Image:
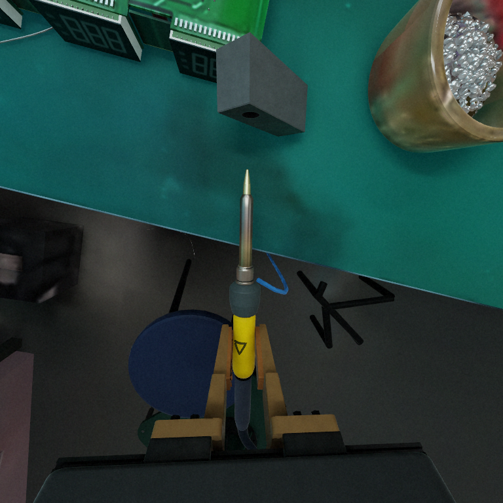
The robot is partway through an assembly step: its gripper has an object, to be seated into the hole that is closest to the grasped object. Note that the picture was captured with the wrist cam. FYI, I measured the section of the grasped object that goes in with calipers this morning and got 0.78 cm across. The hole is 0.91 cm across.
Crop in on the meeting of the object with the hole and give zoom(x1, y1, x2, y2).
zoom(190, 100, 330, 240)
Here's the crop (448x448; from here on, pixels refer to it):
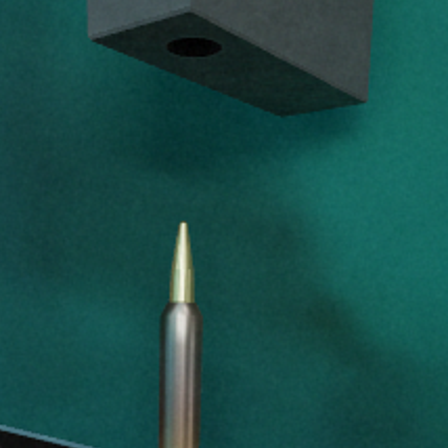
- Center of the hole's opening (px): x=193, y=47
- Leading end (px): x=183, y=220
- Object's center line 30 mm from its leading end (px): x=180, y=393
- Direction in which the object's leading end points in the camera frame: [0.03, -0.97, -0.22]
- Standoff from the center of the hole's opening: 26 mm
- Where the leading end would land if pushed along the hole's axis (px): x=184, y=52

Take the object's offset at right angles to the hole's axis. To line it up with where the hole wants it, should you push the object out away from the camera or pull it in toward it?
Pull in

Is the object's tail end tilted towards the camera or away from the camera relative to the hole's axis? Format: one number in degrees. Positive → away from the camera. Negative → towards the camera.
-1

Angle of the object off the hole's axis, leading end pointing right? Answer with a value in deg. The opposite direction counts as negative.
1
